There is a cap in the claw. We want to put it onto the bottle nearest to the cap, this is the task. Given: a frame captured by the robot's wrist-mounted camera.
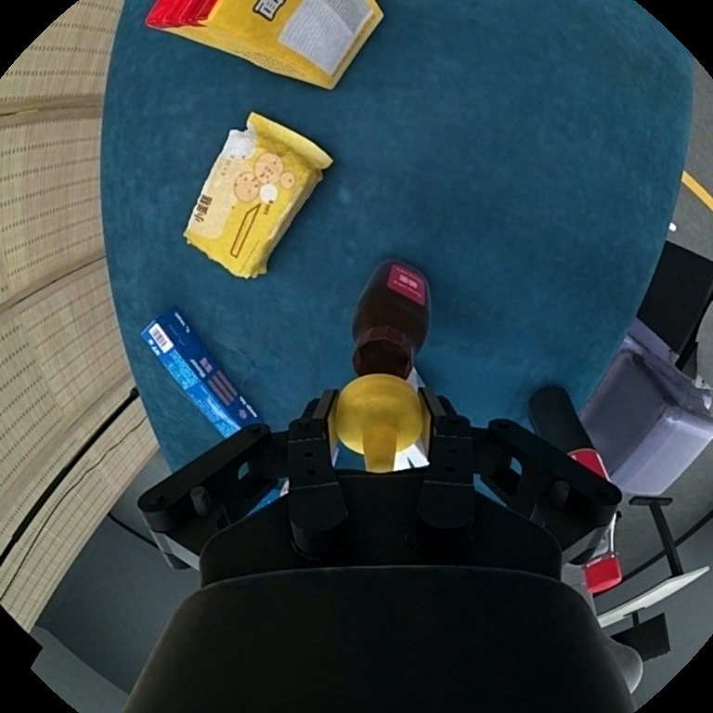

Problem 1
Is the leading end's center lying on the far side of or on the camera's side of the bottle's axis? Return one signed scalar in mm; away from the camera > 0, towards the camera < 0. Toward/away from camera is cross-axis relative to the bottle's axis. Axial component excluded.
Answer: 4.2

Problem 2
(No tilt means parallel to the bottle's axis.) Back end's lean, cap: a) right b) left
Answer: a

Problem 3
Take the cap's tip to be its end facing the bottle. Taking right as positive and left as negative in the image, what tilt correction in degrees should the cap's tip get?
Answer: 8.5°
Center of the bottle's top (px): [382, 364]
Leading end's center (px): [378, 406]
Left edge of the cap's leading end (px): [337, 401]
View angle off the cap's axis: 42.5°
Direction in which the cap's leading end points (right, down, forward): [0.04, -0.55, 0.84]
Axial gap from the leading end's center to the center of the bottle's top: 31.4 mm
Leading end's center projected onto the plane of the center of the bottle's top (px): [385, 371]
